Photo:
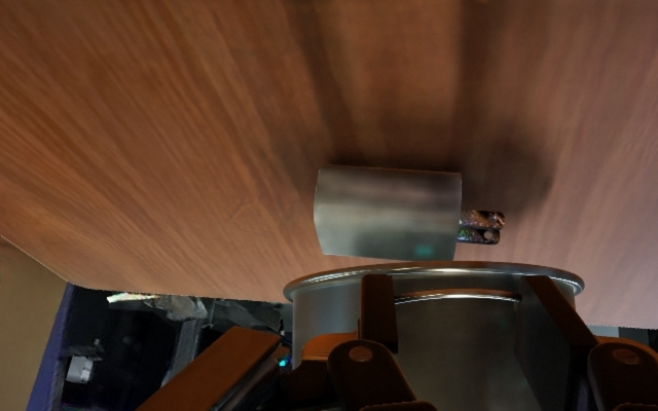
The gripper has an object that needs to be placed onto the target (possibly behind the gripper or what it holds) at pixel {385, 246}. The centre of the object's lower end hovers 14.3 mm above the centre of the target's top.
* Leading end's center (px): (428, 288)
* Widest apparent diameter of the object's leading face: 300 px
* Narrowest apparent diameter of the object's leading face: 47 px
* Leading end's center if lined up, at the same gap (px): (381, 285)
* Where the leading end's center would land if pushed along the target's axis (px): (431, 248)
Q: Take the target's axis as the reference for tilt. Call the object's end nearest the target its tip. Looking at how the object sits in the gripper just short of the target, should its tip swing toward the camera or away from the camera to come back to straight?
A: Its tip should swing 11° away from the camera.
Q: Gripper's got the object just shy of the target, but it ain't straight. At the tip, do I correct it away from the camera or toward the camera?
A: Away
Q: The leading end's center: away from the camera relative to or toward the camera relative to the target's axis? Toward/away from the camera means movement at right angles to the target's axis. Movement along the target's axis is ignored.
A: Toward
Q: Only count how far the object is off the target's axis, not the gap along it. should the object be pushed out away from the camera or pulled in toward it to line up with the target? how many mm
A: pushed out away from the camera, 1.7 mm
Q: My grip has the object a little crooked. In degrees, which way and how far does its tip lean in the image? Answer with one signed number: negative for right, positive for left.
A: 7°
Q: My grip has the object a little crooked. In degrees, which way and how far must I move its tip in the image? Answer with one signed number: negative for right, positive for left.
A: -7°
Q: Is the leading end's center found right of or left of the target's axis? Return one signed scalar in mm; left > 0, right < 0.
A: -15.8
